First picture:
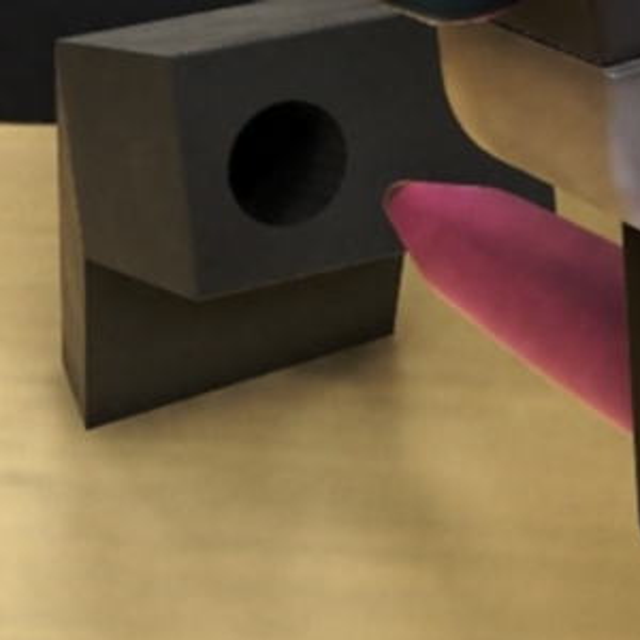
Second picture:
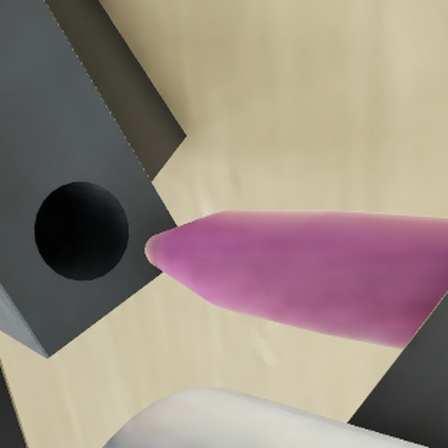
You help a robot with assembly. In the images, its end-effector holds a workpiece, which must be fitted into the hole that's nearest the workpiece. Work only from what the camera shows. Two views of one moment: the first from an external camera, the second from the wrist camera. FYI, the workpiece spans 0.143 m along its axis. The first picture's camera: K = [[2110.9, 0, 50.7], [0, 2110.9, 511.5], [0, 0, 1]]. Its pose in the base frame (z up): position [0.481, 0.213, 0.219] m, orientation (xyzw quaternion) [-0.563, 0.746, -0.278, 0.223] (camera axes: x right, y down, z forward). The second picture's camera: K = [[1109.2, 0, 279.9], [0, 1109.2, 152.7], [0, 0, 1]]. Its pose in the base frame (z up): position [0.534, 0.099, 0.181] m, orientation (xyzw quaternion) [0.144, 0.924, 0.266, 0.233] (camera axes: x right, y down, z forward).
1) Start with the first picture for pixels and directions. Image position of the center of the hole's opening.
[288, 164]

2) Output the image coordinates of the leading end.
[396, 196]

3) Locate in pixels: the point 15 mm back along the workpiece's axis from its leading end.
[485, 251]

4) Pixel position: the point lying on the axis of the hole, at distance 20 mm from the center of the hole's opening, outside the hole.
[399, 189]

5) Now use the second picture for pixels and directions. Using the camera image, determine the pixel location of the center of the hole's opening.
[82, 231]

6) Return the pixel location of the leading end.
[154, 249]

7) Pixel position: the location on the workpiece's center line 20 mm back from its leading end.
[274, 265]

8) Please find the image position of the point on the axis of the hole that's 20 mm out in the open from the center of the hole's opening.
[148, 249]

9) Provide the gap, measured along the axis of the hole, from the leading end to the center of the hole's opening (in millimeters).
20.2

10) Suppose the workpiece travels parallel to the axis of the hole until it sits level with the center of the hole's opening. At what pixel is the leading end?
[87, 231]

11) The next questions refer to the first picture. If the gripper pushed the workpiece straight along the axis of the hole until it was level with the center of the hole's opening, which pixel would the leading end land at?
[284, 169]

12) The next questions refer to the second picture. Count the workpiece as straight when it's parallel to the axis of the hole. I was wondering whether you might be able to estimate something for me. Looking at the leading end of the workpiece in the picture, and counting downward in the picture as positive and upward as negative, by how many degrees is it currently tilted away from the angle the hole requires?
+4°

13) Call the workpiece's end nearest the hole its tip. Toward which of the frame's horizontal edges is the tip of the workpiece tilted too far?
Toward the bottom edge

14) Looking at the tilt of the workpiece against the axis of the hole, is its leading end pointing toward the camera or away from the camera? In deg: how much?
9° toward

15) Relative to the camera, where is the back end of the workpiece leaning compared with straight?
Away from the camera

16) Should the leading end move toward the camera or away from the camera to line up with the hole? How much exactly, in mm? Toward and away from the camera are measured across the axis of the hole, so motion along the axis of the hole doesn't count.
0.6 mm toward

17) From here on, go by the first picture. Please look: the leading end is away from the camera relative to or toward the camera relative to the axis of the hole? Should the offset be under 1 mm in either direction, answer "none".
none
